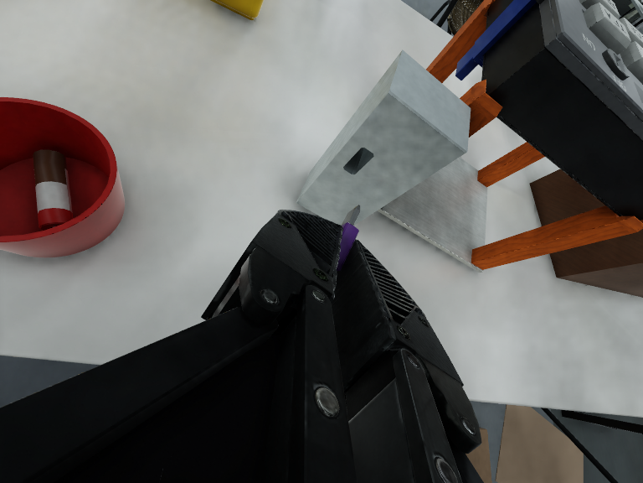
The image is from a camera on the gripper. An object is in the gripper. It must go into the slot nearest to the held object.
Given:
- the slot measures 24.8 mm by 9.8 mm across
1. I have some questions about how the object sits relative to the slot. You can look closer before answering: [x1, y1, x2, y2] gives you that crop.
[280, 120, 420, 260]
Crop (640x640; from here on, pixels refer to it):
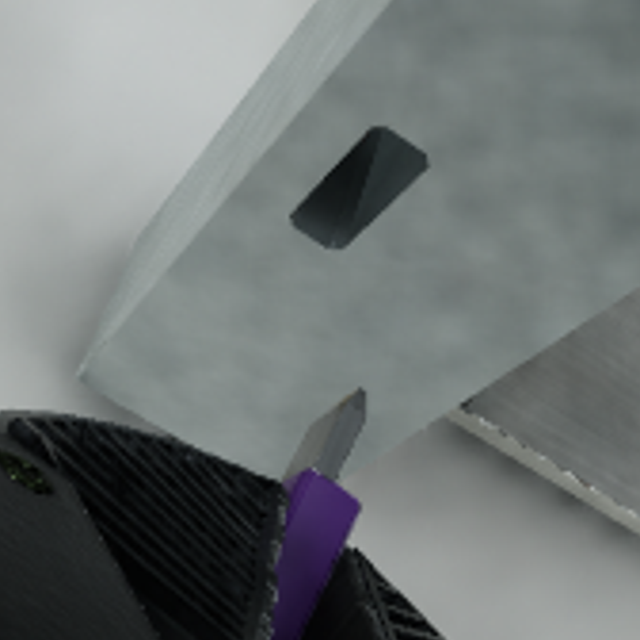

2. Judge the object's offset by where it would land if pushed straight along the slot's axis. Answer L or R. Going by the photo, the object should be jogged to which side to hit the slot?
L

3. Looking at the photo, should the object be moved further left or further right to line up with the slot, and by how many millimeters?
Further left, 7.9 mm

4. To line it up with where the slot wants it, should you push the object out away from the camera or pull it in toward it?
Pull in

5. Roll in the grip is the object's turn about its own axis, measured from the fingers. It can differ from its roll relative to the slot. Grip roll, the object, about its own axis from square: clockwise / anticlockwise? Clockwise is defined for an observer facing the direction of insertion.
clockwise

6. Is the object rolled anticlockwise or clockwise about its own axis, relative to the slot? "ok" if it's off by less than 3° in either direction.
ok

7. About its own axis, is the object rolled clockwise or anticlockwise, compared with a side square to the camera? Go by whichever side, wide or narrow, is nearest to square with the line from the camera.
clockwise

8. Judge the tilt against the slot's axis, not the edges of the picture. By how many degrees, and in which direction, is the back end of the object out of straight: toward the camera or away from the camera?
3°, away from the camera
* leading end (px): (349, 398)
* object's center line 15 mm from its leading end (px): (303, 488)
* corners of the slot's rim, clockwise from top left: (377, 120), (436, 160), (337, 255), (284, 220)
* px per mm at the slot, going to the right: 7.0
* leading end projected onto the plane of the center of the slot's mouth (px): (404, 220)
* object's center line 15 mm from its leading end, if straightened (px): (320, 491)
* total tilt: 9°
